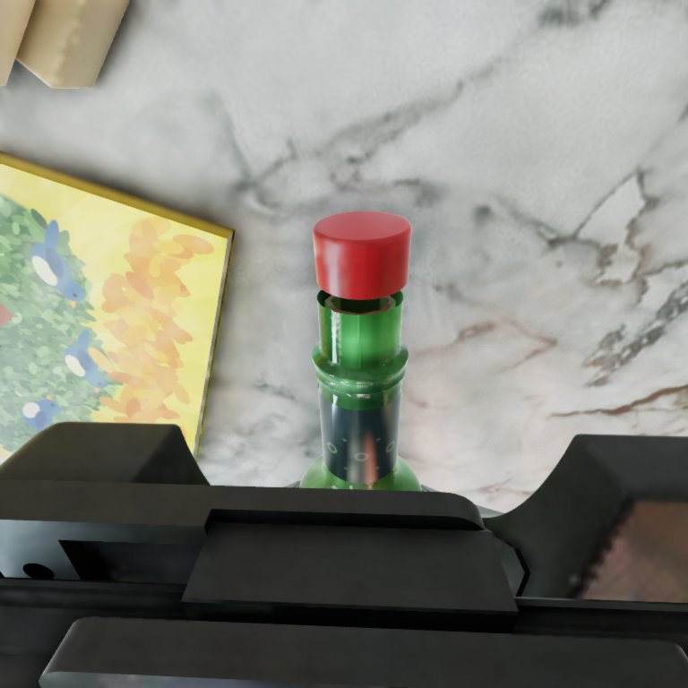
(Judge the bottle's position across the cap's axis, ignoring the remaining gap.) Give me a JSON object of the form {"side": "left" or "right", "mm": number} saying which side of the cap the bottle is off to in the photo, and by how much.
{"side": "left", "mm": 1}
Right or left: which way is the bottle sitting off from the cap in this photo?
left
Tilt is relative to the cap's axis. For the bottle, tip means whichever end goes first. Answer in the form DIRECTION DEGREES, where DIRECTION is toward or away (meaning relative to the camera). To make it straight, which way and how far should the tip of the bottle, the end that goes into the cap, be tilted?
toward 4.2
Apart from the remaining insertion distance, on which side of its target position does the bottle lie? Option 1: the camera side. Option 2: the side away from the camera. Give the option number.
1
